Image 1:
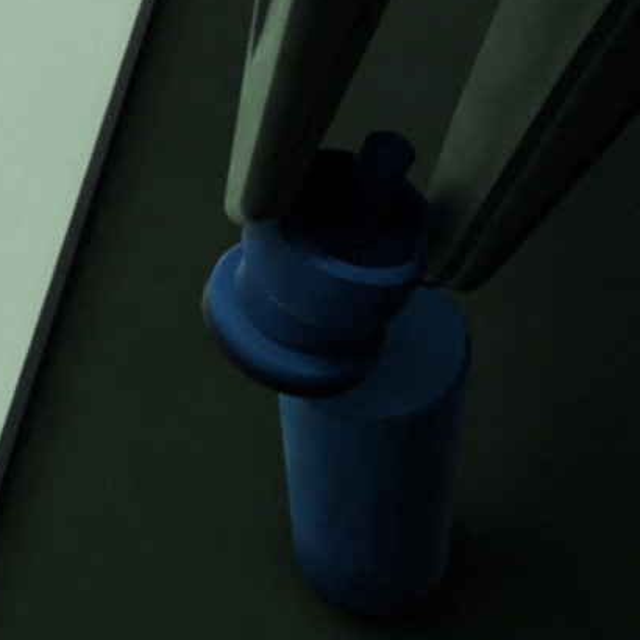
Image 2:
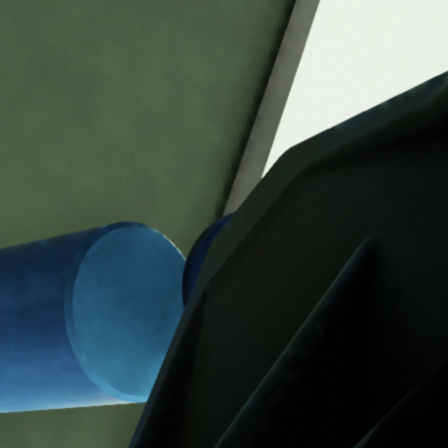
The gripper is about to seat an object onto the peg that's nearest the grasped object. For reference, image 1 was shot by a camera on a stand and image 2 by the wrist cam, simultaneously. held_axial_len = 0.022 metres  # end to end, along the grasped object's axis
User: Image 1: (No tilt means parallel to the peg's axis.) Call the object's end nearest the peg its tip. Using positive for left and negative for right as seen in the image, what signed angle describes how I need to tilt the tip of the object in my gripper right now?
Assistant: -21°
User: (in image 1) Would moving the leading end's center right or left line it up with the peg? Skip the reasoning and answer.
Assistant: right
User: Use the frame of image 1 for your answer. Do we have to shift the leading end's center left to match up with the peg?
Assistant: no
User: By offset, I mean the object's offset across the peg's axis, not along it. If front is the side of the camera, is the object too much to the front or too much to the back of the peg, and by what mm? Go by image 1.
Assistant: Too much to the front, 3 mm.
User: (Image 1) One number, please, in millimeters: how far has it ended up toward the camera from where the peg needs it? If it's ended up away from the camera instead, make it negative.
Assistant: +3 mm
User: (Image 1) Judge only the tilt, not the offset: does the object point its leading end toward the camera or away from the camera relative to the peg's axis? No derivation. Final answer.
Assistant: toward
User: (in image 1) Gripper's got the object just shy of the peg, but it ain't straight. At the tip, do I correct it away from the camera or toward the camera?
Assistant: Away
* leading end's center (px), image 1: x=286, y=326
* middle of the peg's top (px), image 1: x=369, y=338
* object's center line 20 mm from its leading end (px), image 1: x=379, y=166
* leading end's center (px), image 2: x=256, y=290
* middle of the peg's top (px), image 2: x=139, y=310
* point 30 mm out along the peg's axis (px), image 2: x=407, y=270
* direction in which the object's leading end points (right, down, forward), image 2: [-0.34, 0.20, 0.92]
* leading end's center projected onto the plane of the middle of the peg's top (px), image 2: x=197, y=299
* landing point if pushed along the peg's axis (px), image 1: x=290, y=369
